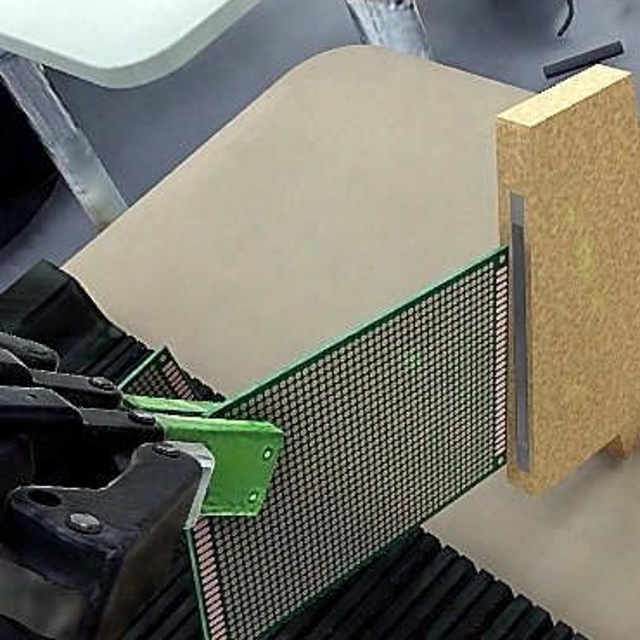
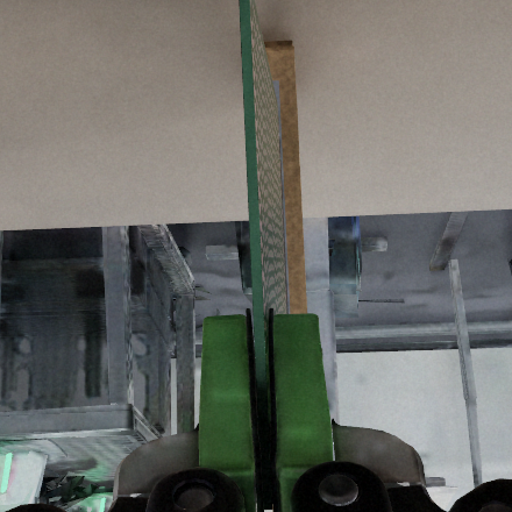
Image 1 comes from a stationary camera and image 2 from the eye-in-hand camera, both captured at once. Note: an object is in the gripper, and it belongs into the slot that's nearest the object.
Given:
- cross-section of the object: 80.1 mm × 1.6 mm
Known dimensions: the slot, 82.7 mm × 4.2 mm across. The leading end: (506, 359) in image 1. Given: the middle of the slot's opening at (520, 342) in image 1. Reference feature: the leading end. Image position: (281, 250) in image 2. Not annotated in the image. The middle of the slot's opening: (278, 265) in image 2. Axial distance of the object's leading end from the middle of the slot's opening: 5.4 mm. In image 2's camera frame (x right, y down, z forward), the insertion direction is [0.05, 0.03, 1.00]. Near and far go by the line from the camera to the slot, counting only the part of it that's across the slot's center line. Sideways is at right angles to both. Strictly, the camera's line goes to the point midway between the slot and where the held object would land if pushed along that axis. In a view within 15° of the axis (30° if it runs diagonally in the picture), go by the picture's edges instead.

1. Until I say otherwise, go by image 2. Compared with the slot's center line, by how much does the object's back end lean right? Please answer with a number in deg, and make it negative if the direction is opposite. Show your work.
Leading end at (281, 250)
50 mm back along its center line: (273, 247)
If it were straight, that would be at (278, 237)
The difference has a component of 4.2 px left
At about 4.54 px/mm, that's 4.2 / 4.54 = 0.9 mm
Its back end leans asin(0.9 / 50) = 1° that way, so its leading end points right
Answer: -1

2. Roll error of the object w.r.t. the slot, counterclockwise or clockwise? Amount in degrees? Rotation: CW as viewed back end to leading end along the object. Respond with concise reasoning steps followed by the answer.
Across its leading end, its midline runs from (274, 102) to (287, 396)
Matched to the slot, that would run from (273, 102) to (288, 396)
So it's rolled about 0°
Answer: 0°

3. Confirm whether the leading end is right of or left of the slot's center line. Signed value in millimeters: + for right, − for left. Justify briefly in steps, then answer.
Leading end at (281, 250), slot at (278, 265)
Gap along the axis ≈ 5.4 mm
Pushed straight in, it lands at (281, 251)
Its miss has a component of 2.8 px right
Scale that way ≈ 3.61 px/mm
Offset = 2.8 / 3.61 = 0.8 mm
Answer: 0.8

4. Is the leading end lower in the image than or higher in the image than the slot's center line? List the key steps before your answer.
Leading end at (281, 250), slot at (278, 265)
Gap along the axis ≈ 5.4 mm
Pushed straight in, it lands at (281, 251)
Its miss has a component of 13.7 px up in the image
Scale that way ≈ 3.61 px/mm
Offset = 13.7 / 3.61 = 3.8 mm
Answer: higher

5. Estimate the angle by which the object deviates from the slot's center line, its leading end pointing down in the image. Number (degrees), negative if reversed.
-3

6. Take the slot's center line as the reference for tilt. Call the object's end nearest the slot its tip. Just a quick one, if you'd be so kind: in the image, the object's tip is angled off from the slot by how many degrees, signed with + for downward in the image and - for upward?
-3°

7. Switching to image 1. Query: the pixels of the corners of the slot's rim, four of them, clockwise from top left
(511, 222), (523, 227), (527, 450), (517, 444)

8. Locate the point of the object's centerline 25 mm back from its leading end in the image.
(450, 395)

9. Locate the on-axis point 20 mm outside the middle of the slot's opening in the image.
(475, 372)

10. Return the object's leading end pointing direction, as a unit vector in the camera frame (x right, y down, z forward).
[0.74, -0.40, 0.55]

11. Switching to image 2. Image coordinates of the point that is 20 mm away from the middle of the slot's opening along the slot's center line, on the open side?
(277, 261)

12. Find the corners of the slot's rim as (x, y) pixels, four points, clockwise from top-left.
(263, 117), (278, 116), (293, 414), (278, 414)

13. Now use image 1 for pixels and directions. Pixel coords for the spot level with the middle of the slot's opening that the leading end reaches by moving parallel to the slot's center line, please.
(518, 351)

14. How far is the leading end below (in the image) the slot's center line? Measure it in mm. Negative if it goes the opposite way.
1.9

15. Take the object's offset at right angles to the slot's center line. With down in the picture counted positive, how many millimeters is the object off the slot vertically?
1.9 mm

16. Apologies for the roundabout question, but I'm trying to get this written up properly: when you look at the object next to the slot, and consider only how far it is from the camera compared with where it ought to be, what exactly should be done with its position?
Move it closer to the camera

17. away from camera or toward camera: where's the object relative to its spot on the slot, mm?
away from camera, 3.4 mm
